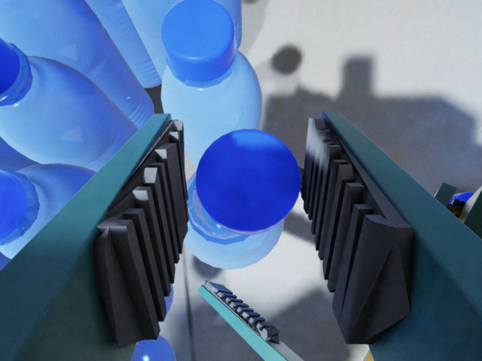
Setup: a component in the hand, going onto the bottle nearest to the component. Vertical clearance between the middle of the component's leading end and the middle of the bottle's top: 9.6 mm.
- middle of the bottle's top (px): (223, 197)
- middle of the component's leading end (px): (247, 186)
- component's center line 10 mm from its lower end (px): (247, 180)
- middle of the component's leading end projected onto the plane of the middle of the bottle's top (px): (247, 191)
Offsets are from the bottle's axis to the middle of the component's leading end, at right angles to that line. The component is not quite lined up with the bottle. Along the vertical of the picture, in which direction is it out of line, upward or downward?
Upward
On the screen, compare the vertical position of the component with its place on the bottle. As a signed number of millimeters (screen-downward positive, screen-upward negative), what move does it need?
+2.0 mm
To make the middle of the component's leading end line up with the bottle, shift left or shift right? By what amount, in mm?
8.2 mm left
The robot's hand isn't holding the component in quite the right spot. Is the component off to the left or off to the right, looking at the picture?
It's off to the right.
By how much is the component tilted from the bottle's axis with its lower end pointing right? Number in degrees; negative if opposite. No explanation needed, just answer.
0
